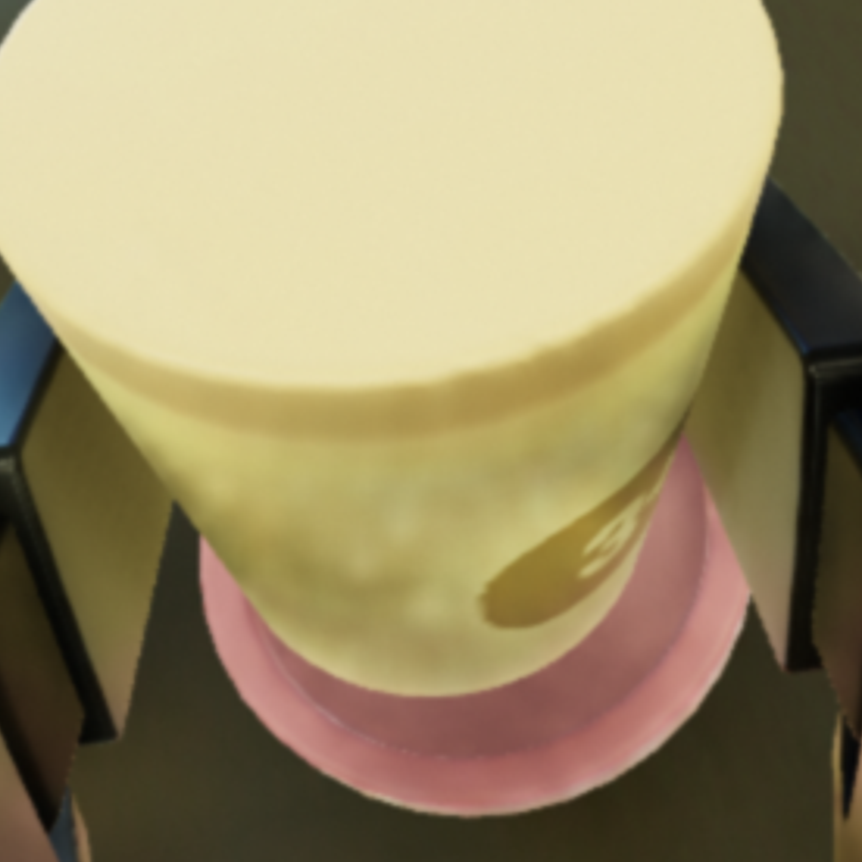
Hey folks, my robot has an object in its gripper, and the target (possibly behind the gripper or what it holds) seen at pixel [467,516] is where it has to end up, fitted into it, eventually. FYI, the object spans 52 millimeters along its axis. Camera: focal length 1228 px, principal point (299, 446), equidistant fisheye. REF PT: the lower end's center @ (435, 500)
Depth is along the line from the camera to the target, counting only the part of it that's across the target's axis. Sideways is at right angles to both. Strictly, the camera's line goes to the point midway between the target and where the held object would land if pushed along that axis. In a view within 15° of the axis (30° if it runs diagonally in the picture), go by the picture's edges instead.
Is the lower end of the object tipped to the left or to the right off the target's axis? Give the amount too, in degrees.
left, 9°
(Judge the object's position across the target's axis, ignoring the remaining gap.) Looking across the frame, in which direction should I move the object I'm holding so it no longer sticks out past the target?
To the right.
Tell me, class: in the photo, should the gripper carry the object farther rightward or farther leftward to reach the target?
It should carry it farther rightward.
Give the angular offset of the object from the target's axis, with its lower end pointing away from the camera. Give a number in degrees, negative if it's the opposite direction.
-3
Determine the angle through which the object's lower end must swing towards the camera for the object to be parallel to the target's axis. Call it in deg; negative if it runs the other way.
-3
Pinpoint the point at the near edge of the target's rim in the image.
(571, 733)
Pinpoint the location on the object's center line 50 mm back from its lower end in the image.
(368, 72)
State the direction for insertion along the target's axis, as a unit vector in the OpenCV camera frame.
[0.29, 0.42, 0.86]
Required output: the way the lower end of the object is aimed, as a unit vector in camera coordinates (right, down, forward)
[0.17, 0.52, 0.84]
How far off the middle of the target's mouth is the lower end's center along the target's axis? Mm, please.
5.8 mm
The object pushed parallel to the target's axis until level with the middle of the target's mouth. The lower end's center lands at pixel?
(447, 524)
